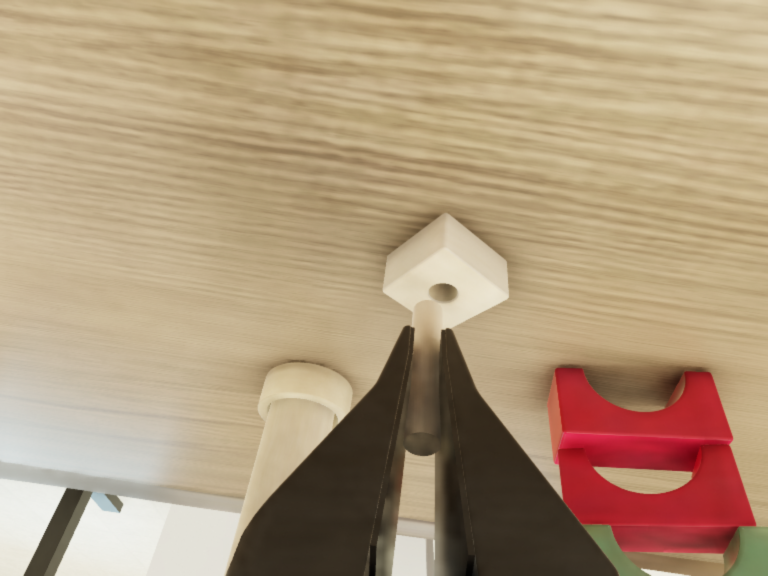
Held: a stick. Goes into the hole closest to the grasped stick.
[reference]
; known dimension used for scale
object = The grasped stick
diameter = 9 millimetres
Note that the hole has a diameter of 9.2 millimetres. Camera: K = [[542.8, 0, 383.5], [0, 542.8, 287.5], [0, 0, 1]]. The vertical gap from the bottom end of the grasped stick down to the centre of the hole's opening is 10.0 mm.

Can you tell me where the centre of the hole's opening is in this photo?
[443, 294]
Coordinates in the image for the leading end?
[427, 310]
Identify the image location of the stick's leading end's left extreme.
[413, 310]
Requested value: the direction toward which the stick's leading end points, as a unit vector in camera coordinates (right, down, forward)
[0.09, -0.61, 0.79]
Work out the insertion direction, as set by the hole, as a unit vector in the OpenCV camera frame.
[0.10, -0.75, 0.66]
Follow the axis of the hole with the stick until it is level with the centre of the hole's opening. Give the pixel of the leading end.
[429, 286]
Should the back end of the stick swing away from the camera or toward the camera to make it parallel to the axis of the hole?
Away
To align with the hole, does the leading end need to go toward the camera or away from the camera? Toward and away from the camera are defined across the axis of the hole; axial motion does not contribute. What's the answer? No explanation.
Away
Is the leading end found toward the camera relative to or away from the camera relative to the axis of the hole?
Toward
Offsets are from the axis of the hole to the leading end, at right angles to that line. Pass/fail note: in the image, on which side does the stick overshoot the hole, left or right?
Left
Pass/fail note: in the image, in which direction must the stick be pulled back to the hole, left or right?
Right
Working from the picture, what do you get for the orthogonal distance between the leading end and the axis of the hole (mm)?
5.7
